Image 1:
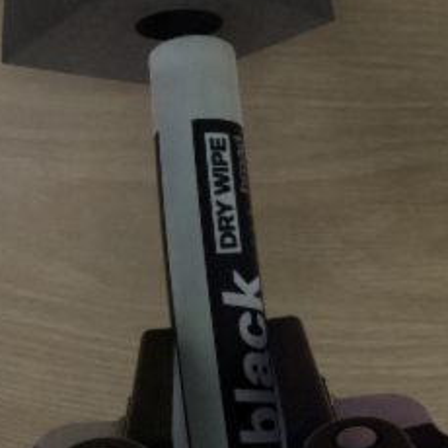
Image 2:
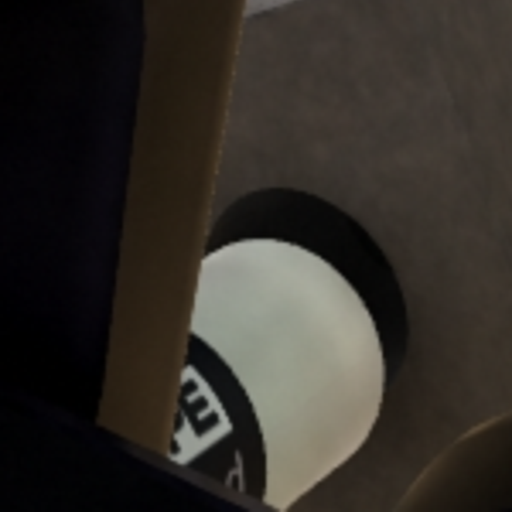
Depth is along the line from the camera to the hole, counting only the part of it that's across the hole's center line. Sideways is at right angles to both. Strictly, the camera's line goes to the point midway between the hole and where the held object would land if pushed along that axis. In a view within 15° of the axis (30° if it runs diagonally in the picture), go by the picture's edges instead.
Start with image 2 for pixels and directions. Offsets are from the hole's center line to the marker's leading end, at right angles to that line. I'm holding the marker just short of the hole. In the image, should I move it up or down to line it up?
up

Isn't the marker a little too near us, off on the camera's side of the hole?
Yes

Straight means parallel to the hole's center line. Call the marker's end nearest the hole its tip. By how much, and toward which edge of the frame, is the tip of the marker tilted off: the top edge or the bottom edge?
3° toward the bottom edge

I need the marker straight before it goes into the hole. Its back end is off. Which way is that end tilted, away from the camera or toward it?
Toward the camera.

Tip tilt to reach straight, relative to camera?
10° toward the camera.

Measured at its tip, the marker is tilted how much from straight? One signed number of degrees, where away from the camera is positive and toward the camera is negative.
+10°
